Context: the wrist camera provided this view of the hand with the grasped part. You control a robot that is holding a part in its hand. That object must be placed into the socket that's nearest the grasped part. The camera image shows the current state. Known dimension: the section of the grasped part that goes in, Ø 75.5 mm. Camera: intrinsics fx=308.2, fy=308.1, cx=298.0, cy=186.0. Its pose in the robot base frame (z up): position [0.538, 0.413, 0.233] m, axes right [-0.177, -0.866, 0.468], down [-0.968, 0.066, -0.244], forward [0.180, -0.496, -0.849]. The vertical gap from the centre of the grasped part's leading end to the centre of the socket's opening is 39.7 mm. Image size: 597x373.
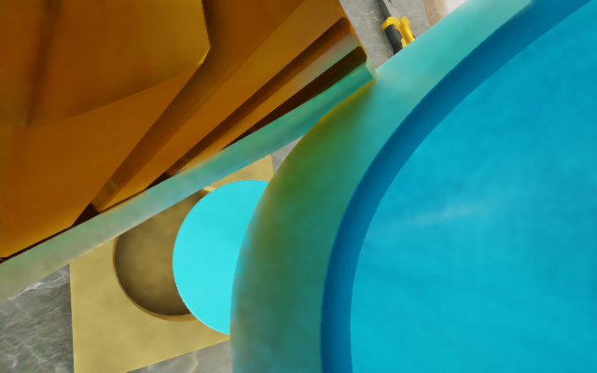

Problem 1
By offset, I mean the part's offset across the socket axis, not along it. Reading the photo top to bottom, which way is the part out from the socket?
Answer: Toward the bottom

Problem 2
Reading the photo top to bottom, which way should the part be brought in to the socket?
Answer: Toward the top

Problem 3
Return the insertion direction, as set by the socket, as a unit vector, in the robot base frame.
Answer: [0.00, 0.00, -1.00]

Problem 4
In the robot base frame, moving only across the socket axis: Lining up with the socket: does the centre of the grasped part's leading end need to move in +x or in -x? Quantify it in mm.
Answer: 10 mm +x

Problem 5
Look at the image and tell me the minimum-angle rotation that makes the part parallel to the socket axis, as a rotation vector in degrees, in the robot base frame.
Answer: [4, 7, 0]

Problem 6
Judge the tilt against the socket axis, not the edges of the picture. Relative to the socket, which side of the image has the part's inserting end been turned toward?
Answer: Right

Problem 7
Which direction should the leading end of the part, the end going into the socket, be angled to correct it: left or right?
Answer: left

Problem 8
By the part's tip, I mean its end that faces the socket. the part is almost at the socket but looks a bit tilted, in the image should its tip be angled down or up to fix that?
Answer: its tip should be angled down.

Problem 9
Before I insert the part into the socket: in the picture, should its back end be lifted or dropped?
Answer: Lifted

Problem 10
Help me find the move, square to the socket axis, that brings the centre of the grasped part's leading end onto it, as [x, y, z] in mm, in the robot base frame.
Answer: [9.7, 22.6, 0.0]

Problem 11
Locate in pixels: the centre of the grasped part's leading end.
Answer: (254, 254)

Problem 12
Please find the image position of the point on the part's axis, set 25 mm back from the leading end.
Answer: (271, 258)

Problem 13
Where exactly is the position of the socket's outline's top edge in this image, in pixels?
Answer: (197, 183)

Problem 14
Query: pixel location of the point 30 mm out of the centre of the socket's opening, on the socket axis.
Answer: (201, 243)

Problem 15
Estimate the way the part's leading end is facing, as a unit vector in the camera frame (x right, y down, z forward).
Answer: [-0.43, 0.12, 0.89]

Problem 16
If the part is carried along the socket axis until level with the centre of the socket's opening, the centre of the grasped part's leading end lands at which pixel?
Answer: (231, 258)

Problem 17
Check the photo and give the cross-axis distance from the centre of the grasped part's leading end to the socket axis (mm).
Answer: 25
